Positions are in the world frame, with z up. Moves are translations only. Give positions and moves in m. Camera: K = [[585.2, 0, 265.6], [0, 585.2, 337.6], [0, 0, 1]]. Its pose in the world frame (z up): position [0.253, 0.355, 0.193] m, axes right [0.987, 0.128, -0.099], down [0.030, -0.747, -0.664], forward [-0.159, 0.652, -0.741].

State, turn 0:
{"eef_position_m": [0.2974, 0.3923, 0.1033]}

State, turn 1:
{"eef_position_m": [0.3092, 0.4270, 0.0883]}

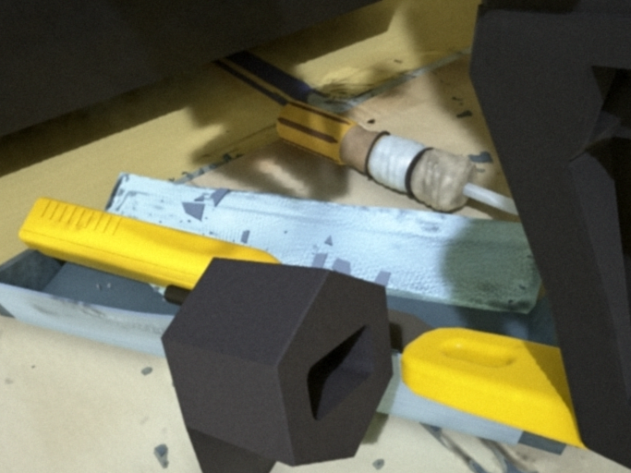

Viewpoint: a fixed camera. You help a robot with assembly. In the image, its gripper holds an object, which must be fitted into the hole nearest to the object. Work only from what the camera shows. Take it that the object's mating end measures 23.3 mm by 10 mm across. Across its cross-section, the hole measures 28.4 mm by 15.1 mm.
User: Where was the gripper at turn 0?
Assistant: [0.2974, 0.3923, 0.1033]
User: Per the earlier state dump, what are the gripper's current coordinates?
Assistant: [0.3092, 0.4270, 0.0883]
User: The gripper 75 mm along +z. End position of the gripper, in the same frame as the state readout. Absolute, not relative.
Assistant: [0.3092, 0.4270, 0.1633]
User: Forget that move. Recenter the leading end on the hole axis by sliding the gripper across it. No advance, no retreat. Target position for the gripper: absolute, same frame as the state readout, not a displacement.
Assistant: [0.2995, 0.4130, 0.0952]
